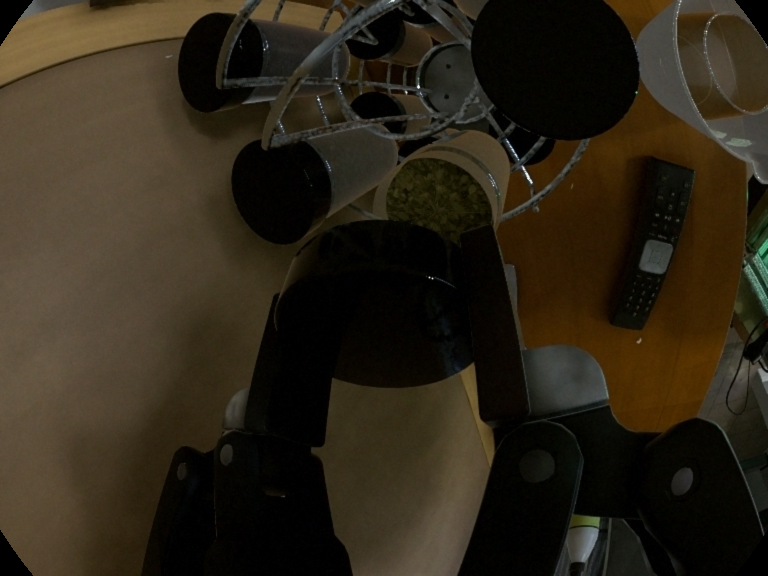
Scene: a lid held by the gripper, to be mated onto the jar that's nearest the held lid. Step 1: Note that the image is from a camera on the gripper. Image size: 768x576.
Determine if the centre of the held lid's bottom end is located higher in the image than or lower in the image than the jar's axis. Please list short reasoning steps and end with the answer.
Leading end at [383, 299], jar at [436, 212]
Gap along the axis ≈ 42.6 mm
Pushed straight on, it lands at [433, 229]
Its miss has a component of 17.8 px down in the image
Scale that way ≈ 2.73 px/mm
Offset = 17.8 / 2.73 = 6.5 mm
=> Lower
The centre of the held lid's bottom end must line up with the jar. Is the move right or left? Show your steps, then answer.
Leading end at [383, 299], jar at [436, 212]
Gap along the axis ≈ 42.6 mm
Pushed straight on, it lands at [433, 229]
Its miss has a component of 1.8 px left
Scale that way ≈ 2.9 px/mm
Offset = 1.8 / 2.9 = 0.6 mm
=> Right
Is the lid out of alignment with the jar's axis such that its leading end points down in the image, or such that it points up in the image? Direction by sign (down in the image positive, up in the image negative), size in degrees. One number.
-12
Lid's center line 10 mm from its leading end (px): [380, 334]
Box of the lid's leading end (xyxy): [288, 218, 481, 349]
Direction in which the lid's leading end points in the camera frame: [0.07, -0.74, 0.67]
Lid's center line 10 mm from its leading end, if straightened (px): [364, 325]
